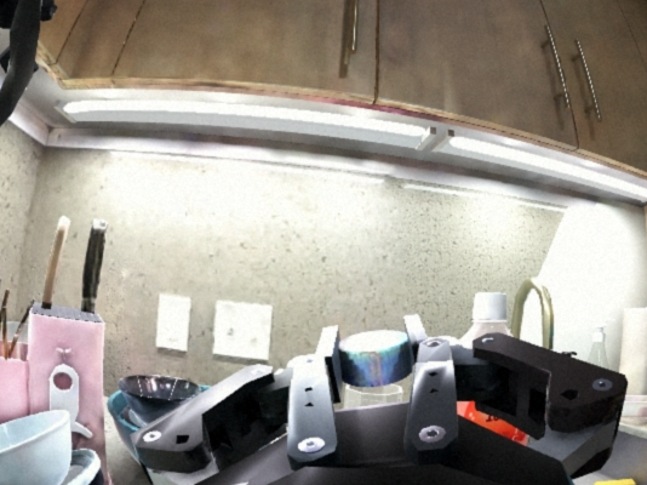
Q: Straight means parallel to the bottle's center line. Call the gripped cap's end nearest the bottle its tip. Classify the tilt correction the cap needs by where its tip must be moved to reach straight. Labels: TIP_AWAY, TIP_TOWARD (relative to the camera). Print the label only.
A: TIP_TOWARD
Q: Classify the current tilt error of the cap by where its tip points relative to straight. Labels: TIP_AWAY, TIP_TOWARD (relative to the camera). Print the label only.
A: TIP_AWAY
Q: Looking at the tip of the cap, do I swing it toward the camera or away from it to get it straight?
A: Toward
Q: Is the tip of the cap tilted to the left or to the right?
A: The tip is tilted to the right.
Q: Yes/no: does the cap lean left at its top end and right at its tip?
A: yes
